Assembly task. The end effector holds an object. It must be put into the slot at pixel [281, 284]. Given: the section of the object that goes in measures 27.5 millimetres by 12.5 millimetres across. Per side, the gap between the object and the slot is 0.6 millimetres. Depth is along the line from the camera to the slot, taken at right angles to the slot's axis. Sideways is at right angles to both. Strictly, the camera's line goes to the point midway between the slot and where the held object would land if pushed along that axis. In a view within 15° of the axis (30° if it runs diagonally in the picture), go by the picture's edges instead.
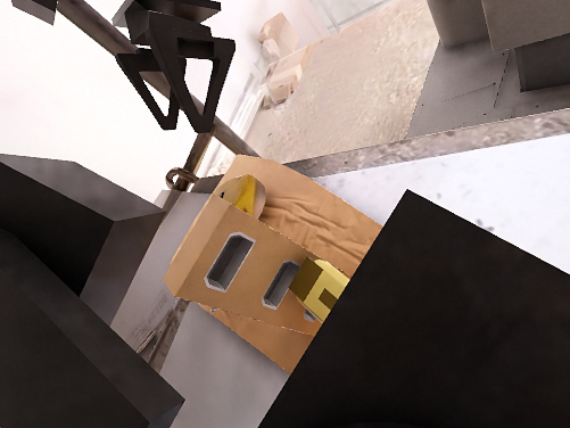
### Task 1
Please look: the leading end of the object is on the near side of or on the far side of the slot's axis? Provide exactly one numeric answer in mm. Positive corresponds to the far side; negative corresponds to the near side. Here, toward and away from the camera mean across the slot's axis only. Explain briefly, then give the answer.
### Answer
Leading end at (303, 273), slot at (281, 284)
Gap along the axis ≈ 4.3 mm
Pushed straight in, it lands at (299, 270)
Its miss has a component of 7.4 px to the far side
Scale that way ≈ 1.19 px/mm
Offset = 7.4 / 1.19 = 6.2 mm
Answer: 6.2

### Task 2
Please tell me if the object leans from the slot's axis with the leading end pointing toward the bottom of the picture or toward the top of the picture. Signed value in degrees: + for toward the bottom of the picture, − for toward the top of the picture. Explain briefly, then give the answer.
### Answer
Leading end at (303, 273)
20 mm back along its center line: (325, 292)
If it were straight, that would be at (325, 288)
The difference has a component of 3.5 px toward the bottom of the picture
At about 1.79 px/mm, that's 3.5 / 1.79 = 2.0 mm
Its tail end leans asin(2.0 / 20) = 6° that way, so its leading end points toward the top of the picture
Answer: -6

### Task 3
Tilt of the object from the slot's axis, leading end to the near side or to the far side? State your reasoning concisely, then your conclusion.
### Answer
Leading end at (303, 273)
20 mm back along its center line: (325, 292)
If it were straight, that would be at (325, 288)
The difference has a component of 3.5 px to the far side
At about 1.13 px/mm, that's 3.5 / 1.13 = 3.1 mm
Its tail end leans asin(3.1 / 20) = 9° that way, so its leading end points to the near side
Answer: near side

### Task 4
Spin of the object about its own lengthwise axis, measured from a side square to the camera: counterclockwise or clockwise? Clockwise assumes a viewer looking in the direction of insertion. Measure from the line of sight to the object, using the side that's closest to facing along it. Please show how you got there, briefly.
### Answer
Across its leading end, its midline runs from (294, 288) to (313, 258)
Square to the camera, that would run from (291, 287) to (315, 260)
So it's rolled about 17° counterclockwise
Answer: counterclockwise

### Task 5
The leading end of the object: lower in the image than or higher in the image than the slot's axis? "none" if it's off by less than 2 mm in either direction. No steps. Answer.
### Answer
higher

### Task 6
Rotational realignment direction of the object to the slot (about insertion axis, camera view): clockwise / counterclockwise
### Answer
clockwise

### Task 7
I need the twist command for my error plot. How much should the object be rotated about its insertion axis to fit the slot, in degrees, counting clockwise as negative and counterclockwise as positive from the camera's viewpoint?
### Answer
-7°
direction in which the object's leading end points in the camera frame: [-0.63, -0.48, 0.61]
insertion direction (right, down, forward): [-0.62, -0.34, 0.71]
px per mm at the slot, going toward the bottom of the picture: 1.7
